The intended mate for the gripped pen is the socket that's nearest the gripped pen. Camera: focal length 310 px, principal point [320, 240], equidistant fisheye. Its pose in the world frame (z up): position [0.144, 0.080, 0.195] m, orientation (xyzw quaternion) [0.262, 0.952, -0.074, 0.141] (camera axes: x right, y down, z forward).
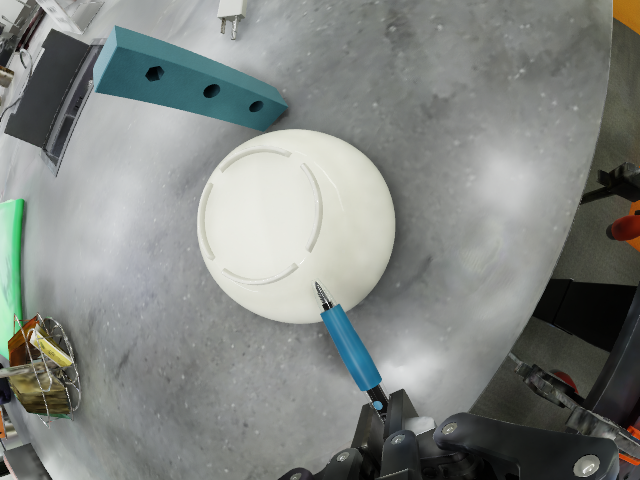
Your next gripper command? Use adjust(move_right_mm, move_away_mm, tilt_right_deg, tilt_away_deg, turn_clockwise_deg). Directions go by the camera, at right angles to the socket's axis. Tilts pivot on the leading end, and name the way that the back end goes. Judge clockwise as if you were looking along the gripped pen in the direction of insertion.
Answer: adjust(-1.9, -2.0, 1, -3, 0)
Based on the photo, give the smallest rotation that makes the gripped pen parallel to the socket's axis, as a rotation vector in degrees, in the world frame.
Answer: [3, 0, 2]
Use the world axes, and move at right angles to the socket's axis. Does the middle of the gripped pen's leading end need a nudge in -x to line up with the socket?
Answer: No
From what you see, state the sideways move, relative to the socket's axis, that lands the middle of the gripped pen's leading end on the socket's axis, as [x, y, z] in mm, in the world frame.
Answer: [1.2, 0.0, 2.5]
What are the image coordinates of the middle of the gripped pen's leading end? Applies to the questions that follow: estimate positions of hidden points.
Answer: [314, 279]
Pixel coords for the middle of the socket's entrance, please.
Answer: [211, 91]
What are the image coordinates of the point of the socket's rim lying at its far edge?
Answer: [214, 96]
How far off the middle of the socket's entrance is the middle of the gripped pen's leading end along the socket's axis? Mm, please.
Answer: 123.7 mm
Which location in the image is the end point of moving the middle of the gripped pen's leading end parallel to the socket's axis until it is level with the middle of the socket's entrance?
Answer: [215, 91]
